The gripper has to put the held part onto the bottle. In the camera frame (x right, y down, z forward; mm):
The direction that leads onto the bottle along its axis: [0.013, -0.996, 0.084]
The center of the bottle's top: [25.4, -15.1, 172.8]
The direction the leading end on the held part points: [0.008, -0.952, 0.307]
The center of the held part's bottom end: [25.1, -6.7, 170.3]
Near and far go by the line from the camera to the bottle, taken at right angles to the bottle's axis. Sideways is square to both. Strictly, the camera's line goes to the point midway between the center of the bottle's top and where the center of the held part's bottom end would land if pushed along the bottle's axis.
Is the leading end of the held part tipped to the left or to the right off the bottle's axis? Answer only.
Left
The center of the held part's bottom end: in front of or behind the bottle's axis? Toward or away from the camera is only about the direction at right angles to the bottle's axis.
In front
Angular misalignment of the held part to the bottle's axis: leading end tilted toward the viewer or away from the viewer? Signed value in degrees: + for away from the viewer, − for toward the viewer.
13
